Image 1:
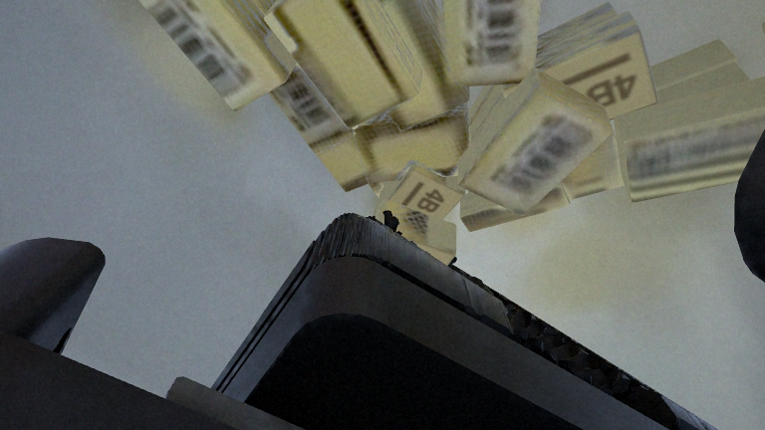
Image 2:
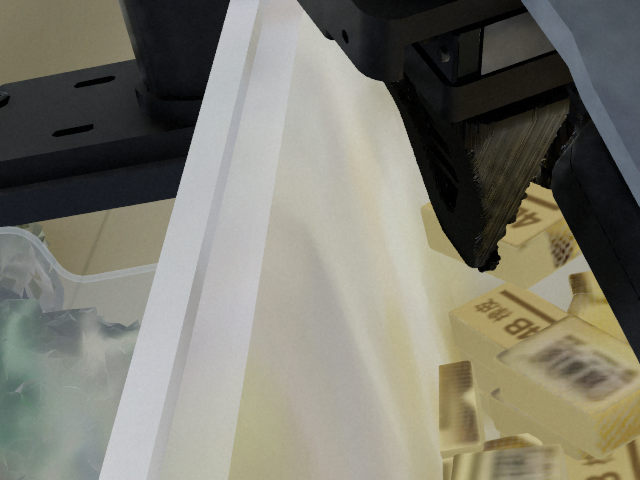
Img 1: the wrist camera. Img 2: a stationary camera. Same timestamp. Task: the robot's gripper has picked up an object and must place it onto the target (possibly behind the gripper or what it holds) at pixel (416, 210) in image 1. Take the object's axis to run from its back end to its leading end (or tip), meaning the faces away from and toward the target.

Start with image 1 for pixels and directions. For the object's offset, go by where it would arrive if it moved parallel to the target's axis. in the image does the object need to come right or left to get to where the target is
right

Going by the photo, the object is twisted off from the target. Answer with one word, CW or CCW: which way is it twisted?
CCW
